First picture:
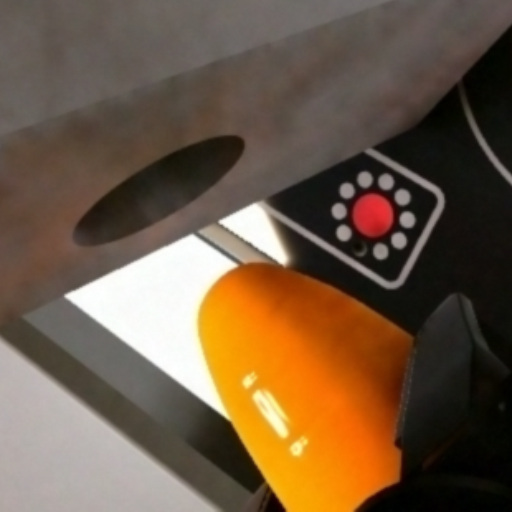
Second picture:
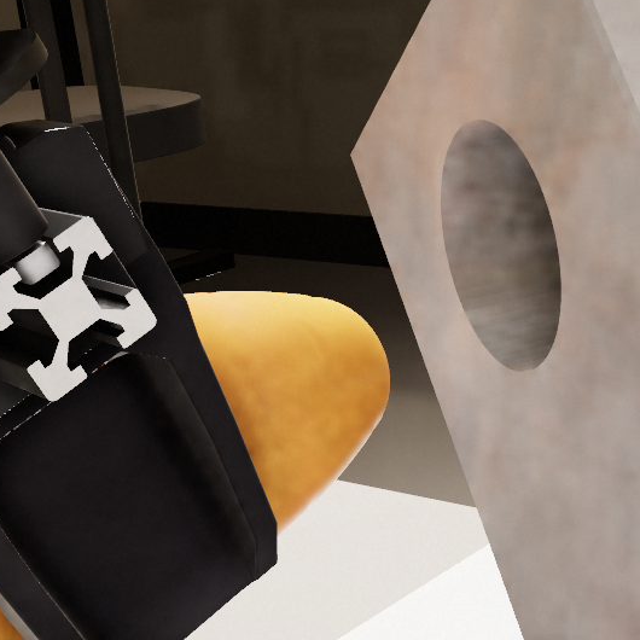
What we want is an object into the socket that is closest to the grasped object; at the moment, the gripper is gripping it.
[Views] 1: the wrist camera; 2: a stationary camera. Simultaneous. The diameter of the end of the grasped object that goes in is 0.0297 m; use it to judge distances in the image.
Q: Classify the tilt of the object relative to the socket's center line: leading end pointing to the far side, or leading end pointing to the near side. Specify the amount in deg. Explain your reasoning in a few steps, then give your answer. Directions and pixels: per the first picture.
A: If it were straight, the object would be seen about 81° from end-on
It's seen about 82° from end-on
Its back end leans 82 - 81 = 1° to the far side, so its leading end points to the near side
So: Near side, 1°

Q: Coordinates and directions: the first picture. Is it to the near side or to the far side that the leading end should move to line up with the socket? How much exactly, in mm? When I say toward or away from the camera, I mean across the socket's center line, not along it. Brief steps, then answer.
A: The first picture: leading end at (217, 280), socket at (162, 192)
The second picture: leading end at (372, 350), socket at (497, 246)
Let g be the gap along the axis, d the offset away from the first picture's camera, and s the offset to the right in the first picture
s ≈ 0.0 mm
In the first picture it looks 17.9 mm out along the axis: 0.96 g + 0.28 d = 17.9
In the second picture it looks 9.2 mm across the axis (down is positive): 0.7 d + 0.71 s = 9.2
Solving: g = 14.8 mm, d = 13.1 mm
So: Near side, 13.1 mm

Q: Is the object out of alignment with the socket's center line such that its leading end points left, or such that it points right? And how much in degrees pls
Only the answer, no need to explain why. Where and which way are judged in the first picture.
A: Left, 12°
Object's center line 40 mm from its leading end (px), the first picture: (383, 451)
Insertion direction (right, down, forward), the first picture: [-0.55, -0.81, 0.19]
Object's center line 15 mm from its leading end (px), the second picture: (266, 397)
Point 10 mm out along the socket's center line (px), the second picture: (421, 262)
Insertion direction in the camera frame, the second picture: [0.86, -0.20, 0.47]
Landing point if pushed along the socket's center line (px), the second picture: (481, 325)
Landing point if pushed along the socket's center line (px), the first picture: (173, 209)
